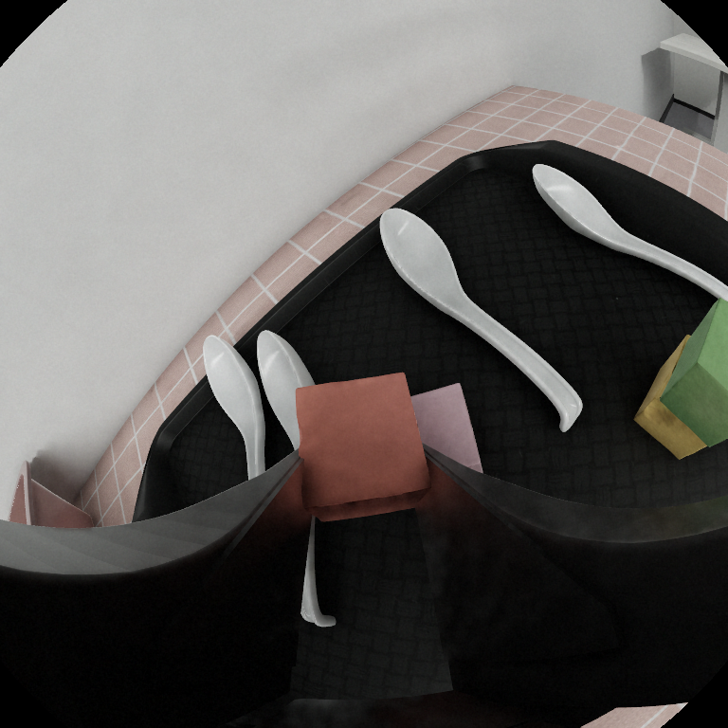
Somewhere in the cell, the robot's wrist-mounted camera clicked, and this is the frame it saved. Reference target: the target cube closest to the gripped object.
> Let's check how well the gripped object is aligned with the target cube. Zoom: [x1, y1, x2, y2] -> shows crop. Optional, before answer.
[180, 250, 550, 620]
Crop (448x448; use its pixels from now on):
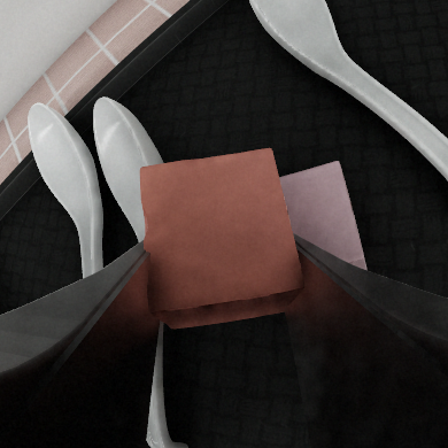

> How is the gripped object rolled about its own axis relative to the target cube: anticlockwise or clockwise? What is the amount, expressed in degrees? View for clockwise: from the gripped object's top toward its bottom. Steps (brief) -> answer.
Across its bottom, its midline runs from (164, 270) to (276, 253)
Matched to the target cube, that would run from (164, 267) to (276, 255)
So it's rolled about 2° anticlockwise
So: 2° anticlockwise

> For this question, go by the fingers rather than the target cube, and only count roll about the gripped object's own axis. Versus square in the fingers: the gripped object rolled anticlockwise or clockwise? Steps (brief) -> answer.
Across its bottom, its midline runs from (164, 270) to (276, 253)
Square in the fingers, that would run from (164, 263) to (276, 259)
So it's rolled about 7° anticlockwise
So: Anticlockwise

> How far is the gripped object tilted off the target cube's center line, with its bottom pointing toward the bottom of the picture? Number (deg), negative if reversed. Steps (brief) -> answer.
Bottom at (220, 262)
30 mm back along its center line: (215, 226)
If it were straight, that would be at (171, 239)
The difference has a component of 12.0 px toward the top of the picture
At about 4.19 px/mm, that's 12.0 / 4.19 = 2.9 mm
Its top leans asin(2.9 / 30) = 6° that way, so its bottom points toward the bottom of the picture
So: 6

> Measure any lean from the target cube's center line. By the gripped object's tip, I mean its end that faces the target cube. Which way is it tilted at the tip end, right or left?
left

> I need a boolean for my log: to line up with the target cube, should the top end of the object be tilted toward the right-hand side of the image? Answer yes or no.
no

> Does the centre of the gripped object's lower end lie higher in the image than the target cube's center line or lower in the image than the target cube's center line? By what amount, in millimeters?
12.5 mm lower

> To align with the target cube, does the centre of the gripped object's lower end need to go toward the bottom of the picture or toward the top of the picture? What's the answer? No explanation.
Up
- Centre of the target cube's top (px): (297, 221)
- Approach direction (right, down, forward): [0.37, 0.45, 0.81]
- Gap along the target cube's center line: 8.8 mm
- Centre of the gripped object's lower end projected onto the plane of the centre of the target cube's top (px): (231, 267)
